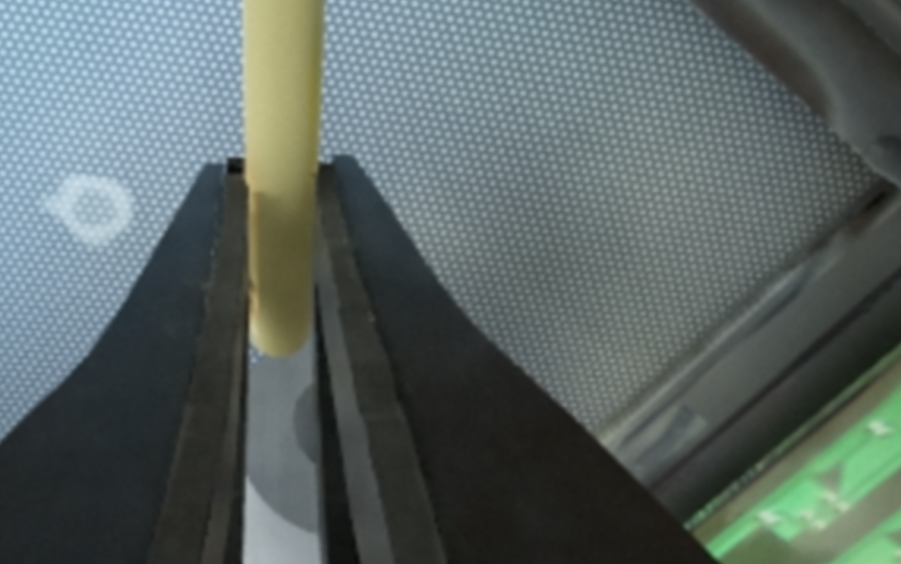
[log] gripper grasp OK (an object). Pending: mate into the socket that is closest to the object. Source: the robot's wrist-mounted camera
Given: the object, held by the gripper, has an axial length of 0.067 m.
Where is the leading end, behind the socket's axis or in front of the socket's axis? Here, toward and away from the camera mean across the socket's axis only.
in front
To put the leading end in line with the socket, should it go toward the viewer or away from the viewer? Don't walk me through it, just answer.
away
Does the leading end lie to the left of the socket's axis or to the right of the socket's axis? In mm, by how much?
8.3 mm left
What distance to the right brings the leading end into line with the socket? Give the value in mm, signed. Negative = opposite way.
+8.3
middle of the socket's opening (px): (337, 421)
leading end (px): (279, 337)
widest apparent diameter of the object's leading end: 57 px
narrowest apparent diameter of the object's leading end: 51 px
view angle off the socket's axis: 30°
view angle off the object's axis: 35°
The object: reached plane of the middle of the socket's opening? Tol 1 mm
no
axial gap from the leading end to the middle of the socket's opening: 19.5 mm
